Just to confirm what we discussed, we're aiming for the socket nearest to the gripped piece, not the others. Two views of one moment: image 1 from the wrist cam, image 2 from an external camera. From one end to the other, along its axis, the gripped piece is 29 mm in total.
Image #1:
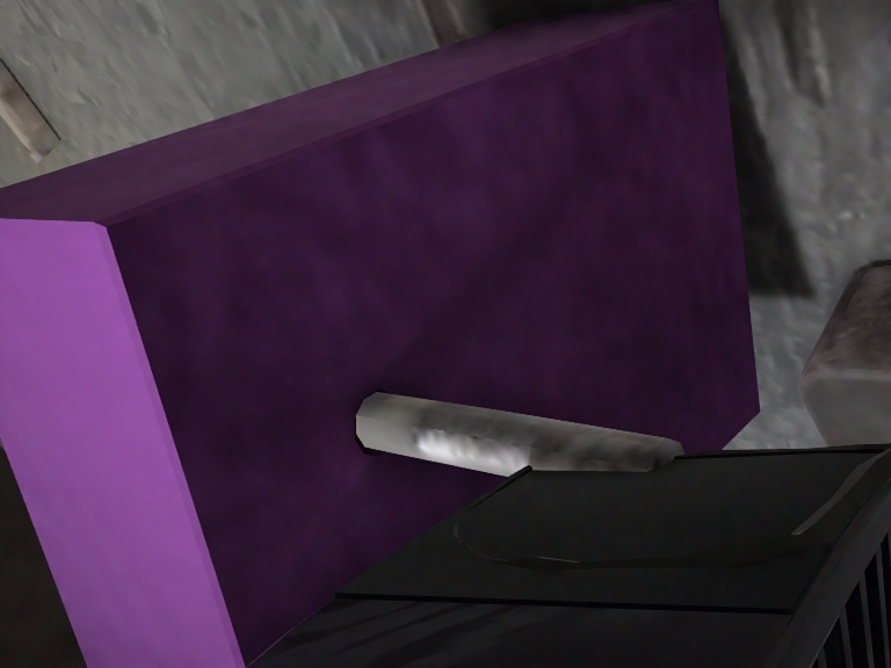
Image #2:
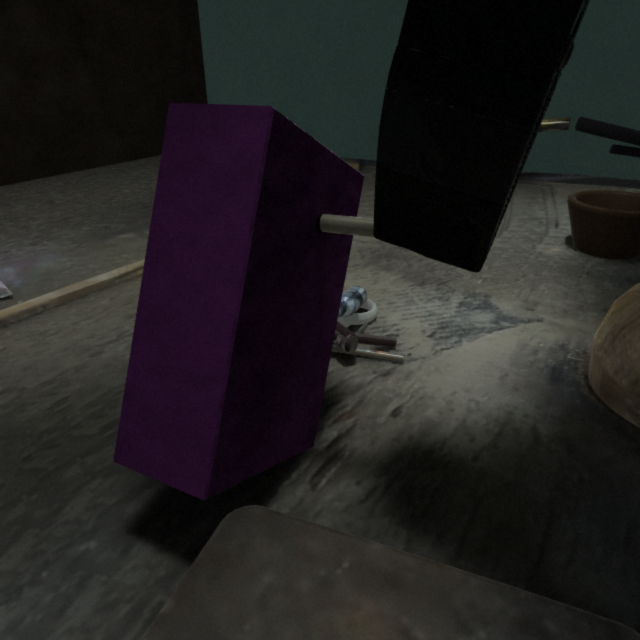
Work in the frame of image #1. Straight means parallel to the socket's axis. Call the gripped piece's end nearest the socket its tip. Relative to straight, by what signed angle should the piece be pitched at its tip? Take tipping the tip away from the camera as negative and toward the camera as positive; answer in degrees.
+4°
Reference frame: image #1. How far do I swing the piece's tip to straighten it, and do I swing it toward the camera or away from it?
4°, toward the camera
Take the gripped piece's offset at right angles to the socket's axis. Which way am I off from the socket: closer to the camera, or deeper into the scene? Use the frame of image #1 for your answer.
Closer to the camera.
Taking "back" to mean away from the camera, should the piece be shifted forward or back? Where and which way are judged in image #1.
back
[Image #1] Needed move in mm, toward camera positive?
-0.7 mm
